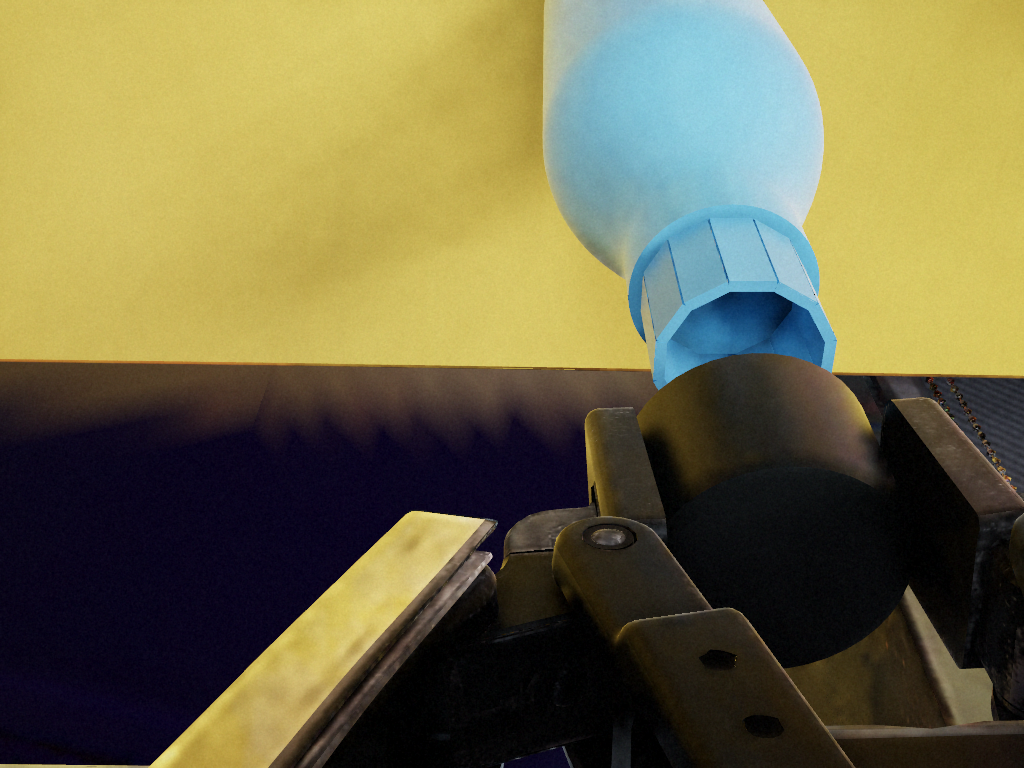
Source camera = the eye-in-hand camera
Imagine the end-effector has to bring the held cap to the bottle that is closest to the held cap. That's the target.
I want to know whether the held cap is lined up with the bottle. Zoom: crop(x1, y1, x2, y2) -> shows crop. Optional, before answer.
crop(500, 120, 1000, 620)
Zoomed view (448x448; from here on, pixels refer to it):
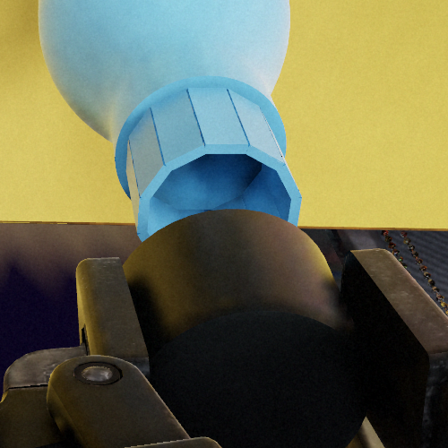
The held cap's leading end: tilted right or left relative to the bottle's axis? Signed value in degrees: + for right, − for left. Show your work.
Leading end at (219, 302)
20 mm back along its center line: (242, 378)
If it were straight, that would be at (240, 379)
The difference has a component of 1.5 px right
At about 6.6 px/mm, that's 1.5 / 6.6 = 0.2 mm
Its back end leans asin(0.2 / 20) = 1° that way, so its leading end points left
Answer: -1
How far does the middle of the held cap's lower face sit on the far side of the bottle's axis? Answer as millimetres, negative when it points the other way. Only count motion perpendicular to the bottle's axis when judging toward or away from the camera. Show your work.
Leading end at (219, 302), bottle at (218, 216)
Gap along the axis ≈ 28.8 mm
Pushed straight on, it lands at (195, 214)
Its miss has a component of 7.9 px closer to the camera
Scale that way ≈ 4.35 px/mm
Offset = 7.9 / 4.35 = 1.8 mm
Answer: -1.8
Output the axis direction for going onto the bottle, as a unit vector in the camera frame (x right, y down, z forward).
[0.01, -0.54, 0.84]
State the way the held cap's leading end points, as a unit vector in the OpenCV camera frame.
[0.00, -0.53, 0.85]
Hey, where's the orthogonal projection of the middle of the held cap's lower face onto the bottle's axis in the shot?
(245, 304)
